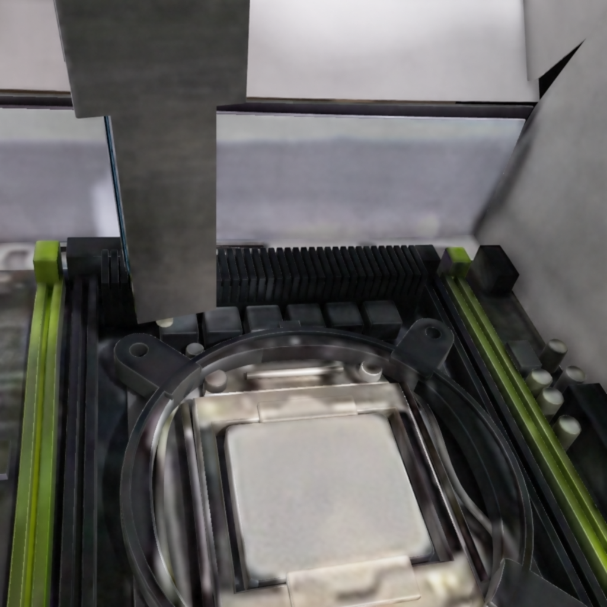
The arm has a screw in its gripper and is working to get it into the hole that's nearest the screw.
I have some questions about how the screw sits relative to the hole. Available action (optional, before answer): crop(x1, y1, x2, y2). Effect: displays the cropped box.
crop(100, 280, 220, 400)
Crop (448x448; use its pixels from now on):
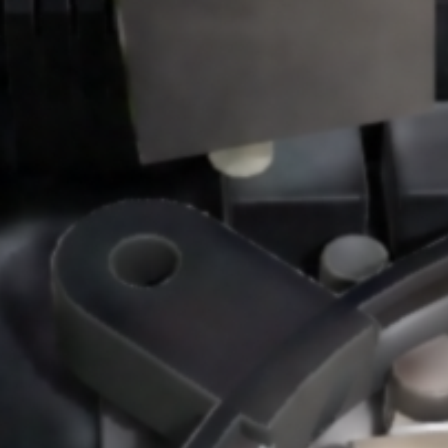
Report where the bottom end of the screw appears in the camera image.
[241, 158]
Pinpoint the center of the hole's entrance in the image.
[145, 260]
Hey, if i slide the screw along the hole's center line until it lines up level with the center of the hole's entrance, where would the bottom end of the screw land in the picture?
[239, 263]
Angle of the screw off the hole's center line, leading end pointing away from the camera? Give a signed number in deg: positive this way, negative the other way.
+0.5
